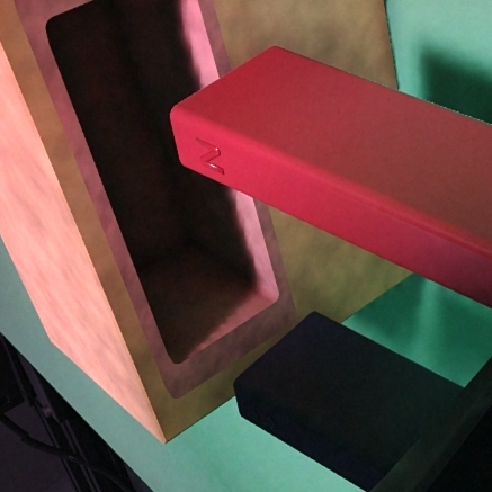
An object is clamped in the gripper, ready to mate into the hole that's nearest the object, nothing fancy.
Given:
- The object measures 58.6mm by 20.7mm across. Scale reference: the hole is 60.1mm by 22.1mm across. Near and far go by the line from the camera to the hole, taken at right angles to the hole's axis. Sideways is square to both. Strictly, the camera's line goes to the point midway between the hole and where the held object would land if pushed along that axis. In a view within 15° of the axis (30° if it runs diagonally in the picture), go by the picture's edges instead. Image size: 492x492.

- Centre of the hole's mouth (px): [179, 182]
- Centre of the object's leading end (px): [254, 245]
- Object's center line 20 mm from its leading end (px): [358, 297]
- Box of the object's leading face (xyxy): [165, 41, 317, 417]
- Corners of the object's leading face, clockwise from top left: [165, 108], [276, 41], [317, 343], [235, 417]
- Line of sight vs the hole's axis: 37°
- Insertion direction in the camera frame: [-0.69, -0.37, 0.62]
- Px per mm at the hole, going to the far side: 5.5
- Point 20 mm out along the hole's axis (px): [257, 228]
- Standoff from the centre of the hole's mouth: 11 mm
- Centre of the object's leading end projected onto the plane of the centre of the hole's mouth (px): [211, 219]
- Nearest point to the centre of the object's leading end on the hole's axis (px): [222, 207]
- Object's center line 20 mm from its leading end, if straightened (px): [339, 297]
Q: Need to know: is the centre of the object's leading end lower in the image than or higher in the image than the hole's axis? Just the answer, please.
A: Lower
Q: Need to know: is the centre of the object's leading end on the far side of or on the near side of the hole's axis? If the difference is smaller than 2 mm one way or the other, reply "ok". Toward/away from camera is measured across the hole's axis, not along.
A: Far side
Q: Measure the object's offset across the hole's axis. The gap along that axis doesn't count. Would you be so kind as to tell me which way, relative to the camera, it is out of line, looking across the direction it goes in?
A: Away from the camera
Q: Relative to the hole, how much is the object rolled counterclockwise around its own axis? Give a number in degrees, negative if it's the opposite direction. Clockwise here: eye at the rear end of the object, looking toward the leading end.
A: -1
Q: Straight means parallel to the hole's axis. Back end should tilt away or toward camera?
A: toward
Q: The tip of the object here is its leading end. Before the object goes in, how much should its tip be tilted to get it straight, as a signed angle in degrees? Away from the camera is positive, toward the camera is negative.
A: +12°
